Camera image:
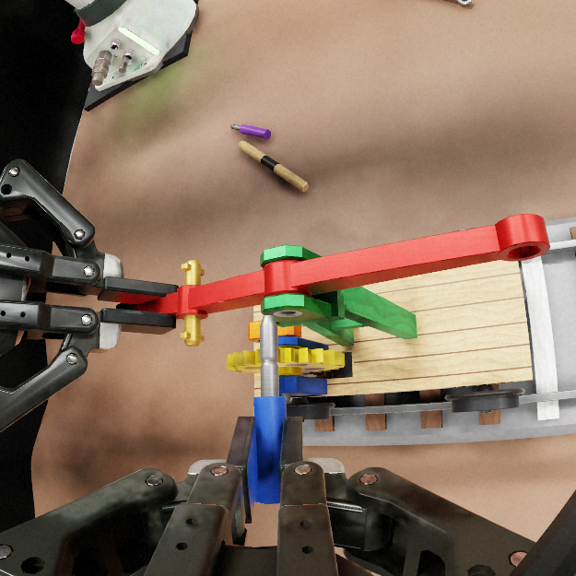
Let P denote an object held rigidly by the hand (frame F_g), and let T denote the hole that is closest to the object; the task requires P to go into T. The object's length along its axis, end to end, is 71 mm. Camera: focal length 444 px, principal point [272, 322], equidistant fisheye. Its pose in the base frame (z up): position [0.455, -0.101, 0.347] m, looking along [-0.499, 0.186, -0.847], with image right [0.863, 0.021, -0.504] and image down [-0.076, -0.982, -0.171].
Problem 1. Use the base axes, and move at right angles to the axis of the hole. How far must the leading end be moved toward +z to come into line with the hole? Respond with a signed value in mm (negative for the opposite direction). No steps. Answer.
-11.2

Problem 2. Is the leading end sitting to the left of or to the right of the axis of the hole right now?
left

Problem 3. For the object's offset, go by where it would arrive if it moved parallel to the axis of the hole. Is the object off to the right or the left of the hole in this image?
The left

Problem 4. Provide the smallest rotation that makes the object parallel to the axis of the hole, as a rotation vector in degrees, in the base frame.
[1, 0, 0]

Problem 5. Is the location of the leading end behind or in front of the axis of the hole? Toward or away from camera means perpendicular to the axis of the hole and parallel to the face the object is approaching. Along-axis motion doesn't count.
in front

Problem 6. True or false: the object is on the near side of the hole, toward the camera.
True

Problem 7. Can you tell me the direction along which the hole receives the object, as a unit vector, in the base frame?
[-0.05, 1.00, 0.01]

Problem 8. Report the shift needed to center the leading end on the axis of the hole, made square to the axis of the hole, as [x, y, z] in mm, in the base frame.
[2.6, 0.2, -11.2]

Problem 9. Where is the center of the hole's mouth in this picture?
[287, 313]

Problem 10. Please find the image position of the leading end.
[268, 316]

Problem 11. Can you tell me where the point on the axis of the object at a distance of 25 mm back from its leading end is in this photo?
[269, 380]

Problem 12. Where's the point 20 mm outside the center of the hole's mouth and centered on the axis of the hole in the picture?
[289, 361]

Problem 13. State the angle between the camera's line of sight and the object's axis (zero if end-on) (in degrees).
76.8

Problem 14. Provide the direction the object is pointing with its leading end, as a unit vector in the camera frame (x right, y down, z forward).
[-0.02, -0.98, 0.21]

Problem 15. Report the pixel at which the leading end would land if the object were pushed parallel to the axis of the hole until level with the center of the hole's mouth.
[268, 309]

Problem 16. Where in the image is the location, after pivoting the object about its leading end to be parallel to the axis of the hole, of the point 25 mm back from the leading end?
[269, 380]

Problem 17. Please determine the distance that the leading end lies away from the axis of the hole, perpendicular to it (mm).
11.5

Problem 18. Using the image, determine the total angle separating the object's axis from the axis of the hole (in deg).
0.7
